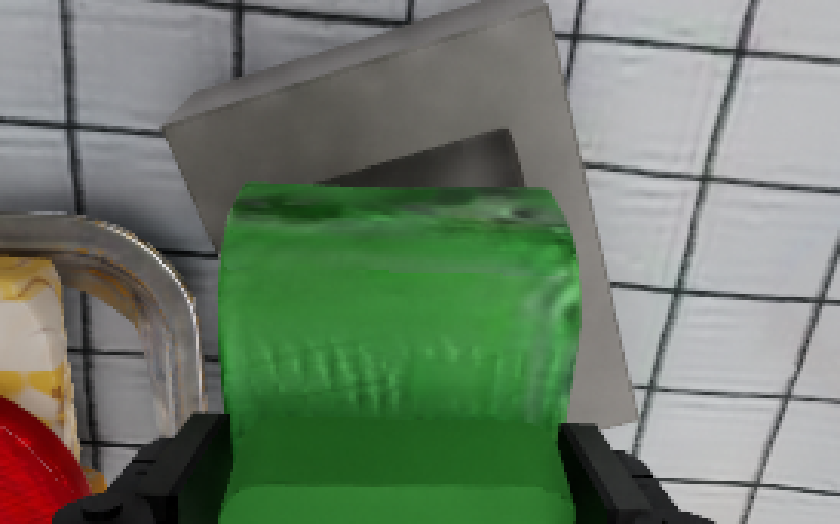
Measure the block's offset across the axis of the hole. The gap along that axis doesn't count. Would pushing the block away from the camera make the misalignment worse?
No

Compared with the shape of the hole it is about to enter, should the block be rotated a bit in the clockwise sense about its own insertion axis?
No

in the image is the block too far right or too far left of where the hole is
too far left
